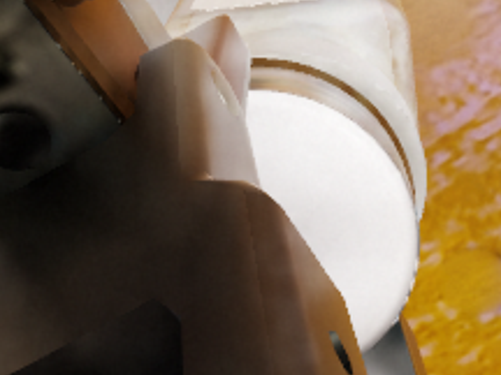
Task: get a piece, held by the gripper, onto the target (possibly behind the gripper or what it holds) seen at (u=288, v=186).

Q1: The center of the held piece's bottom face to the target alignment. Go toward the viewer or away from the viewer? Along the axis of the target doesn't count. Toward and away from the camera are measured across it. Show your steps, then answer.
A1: Leading end at [261, 204], target at [288, 186]
Gap along the axis ≈ 2.4 mm
Pushed straight on, it lands at [262, 196]
Its miss has a component of 11.5 px away from the viewer
Scale that way ≈ 6.21 px/mm
Offset = 11.5 / 6.21 = 1.9 mm
=> toward
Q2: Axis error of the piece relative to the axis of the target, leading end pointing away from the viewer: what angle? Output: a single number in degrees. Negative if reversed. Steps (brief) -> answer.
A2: Leading end at [261, 204]
10 mm back along its center line: [258, 237]
If it were straight, that would be at [257, 242]
The difference has a component of 5.5 px toward the viewer
At about 6.79 px/mm, that's 5.5 / 6.79 = 0.8 mm
Its back end leans asin(0.8 / 10) = 5° that way, so its leading end points away from the viewer
=> 5
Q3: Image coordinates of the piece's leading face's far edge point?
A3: [251, 343]
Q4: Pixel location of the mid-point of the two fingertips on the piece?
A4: [253, 209]
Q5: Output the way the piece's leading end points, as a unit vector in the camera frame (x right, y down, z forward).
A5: [0.04, -0.15, 0.99]
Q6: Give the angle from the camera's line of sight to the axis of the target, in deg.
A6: 28°
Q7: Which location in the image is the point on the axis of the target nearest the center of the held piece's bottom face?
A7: [288, 194]
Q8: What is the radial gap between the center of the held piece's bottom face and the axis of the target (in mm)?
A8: 4.2 mm
